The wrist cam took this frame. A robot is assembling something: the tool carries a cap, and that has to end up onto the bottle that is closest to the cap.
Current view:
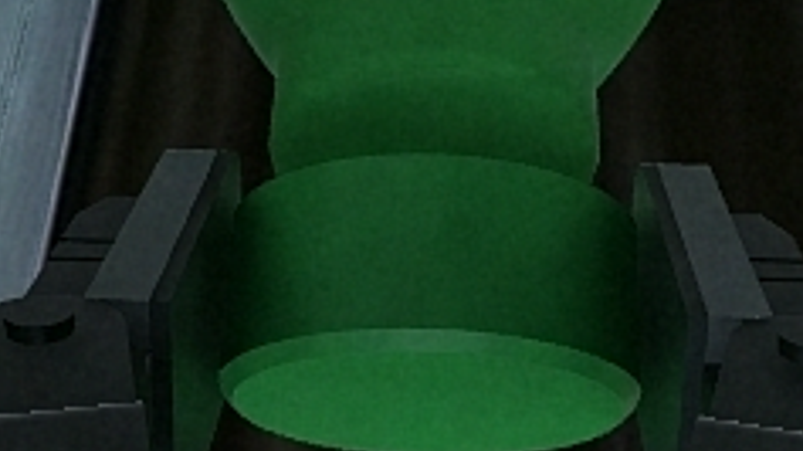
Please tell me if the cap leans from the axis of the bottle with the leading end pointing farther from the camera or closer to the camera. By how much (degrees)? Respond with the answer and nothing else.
Closer, 14°
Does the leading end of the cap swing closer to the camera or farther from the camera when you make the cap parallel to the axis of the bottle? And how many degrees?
Farther, 14°
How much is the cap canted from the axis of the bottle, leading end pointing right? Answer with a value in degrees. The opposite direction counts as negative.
0
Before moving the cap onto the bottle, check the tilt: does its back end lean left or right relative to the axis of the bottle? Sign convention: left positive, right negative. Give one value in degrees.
0
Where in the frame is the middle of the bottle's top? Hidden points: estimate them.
(434, 173)
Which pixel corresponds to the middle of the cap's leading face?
(435, 236)
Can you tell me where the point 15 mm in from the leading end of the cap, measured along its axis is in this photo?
(430, 384)
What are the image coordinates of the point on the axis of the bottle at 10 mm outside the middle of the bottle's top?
(431, 253)
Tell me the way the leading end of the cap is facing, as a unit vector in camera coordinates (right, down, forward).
[0.02, -0.90, 0.44]
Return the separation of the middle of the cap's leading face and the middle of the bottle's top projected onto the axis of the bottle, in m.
0.008 m
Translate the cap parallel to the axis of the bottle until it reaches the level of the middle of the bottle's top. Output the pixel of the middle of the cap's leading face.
(437, 173)
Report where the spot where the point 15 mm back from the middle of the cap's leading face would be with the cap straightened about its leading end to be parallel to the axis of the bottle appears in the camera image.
(431, 368)
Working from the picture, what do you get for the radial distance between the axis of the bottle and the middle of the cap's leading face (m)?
0.000 m
